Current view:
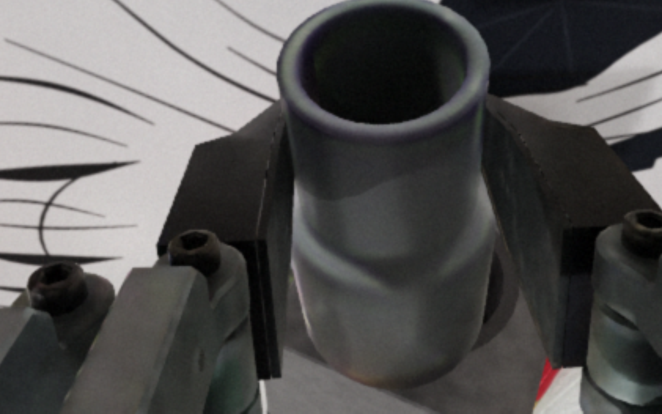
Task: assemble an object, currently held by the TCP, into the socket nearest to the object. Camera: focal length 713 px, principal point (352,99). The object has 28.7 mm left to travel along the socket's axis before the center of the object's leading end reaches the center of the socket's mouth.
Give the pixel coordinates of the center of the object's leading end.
(392,299)
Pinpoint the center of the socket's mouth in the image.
(424,270)
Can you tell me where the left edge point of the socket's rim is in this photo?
(347,257)
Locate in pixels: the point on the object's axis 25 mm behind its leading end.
(389,242)
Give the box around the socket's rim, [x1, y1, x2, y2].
[346, 208, 503, 342]
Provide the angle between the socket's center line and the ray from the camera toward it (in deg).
35°
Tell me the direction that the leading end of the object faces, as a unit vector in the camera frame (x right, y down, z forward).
[0.07, 0.69, 0.72]
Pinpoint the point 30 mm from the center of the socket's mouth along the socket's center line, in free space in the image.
(435,204)
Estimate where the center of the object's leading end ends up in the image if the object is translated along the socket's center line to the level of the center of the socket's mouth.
(385,358)
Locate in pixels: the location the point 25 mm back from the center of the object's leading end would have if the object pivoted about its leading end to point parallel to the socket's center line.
(400,235)
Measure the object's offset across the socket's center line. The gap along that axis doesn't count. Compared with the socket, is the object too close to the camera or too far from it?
Too close
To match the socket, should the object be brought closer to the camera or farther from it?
Farther
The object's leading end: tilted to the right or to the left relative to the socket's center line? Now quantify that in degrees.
right, 4°
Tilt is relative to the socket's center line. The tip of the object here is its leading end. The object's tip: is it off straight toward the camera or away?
Away, by 5°.
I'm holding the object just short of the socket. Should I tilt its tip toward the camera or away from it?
Toward the camera.
